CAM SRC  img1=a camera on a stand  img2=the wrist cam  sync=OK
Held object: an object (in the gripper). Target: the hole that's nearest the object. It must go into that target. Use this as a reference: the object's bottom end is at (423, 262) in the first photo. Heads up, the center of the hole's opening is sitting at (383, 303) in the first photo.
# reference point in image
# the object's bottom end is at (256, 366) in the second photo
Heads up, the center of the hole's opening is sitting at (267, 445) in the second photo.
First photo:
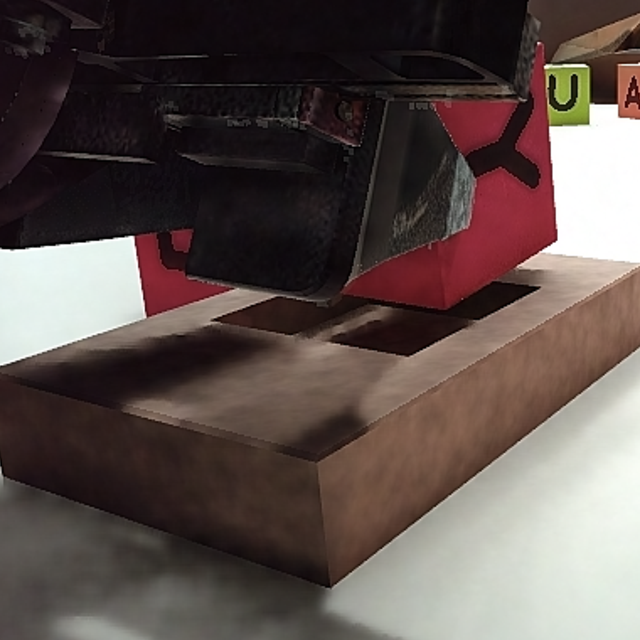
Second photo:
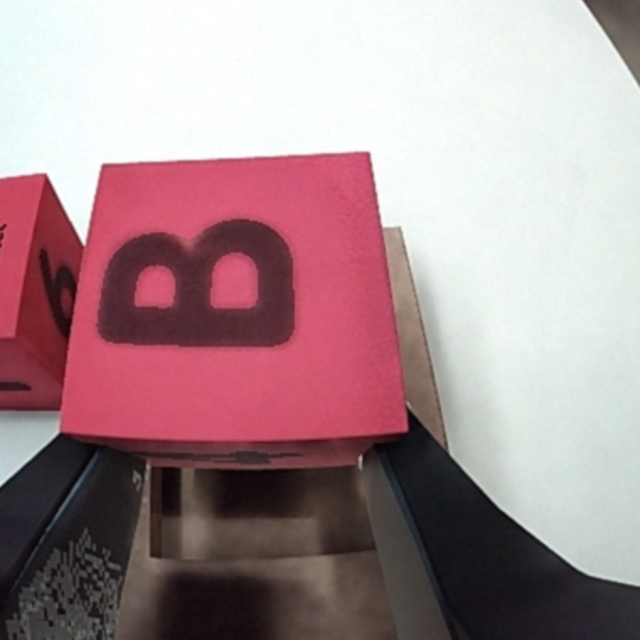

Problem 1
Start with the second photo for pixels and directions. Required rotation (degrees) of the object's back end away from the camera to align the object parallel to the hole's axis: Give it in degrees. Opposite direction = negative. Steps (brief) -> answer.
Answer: If it were straight, the object would be seen about 22° from end-on
It's seen about 16° from end-on
Its back end leans 22 - 16 = 6° nearer to the camera, so its lower end points further from the camera
=> 6

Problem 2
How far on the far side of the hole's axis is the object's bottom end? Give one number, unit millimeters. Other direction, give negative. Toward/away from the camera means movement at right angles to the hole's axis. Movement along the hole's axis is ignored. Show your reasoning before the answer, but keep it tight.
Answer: The second photo: lower end at (256, 366), hole at (267, 445)
The first photo: lower end at (423, 262), hole at (383, 303)
Let g be the gap along the axis, d the offset away from the second photo's camera, and s the offset to the right in the second photo
s ≈ 2.5 mm
In the second photo it looks 19.1 mm out along the axis: 0.24 g + 0.97 d - 0.04 s = 19.1
In the first photo it looks 9.6 mm out along the axis: 0.96 g + 0.25 d - 0.13 s = 9.6
Solving: g = 5.5 mm, d = 18.4 mm
=> 18.4

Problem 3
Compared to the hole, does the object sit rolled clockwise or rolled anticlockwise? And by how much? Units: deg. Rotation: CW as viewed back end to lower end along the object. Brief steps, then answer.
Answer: Across its lower end, its midline runs from (154, 366) to (362, 361)
Matched to the hole, that would run from (153, 370) to (362, 357)
So it's rolled about 2° clockwise
=> Clockwise, 2 degrees

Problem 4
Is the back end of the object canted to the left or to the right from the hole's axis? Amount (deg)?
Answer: Left, 2 degrees
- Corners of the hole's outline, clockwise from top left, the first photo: (208, 320), (365, 264), (543, 287), (408, 356)
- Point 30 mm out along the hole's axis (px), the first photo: (373, 176)
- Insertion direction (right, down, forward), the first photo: [0.02, 0.95, 0.31]
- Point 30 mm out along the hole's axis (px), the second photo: (256, 409)
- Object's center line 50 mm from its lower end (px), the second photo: (227, 281)
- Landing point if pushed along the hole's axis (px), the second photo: (258, 374)
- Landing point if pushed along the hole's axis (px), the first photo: (424, 283)

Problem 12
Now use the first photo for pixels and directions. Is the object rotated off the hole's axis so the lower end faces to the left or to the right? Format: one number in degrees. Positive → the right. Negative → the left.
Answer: 4

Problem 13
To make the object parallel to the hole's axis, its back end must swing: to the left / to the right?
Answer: Right
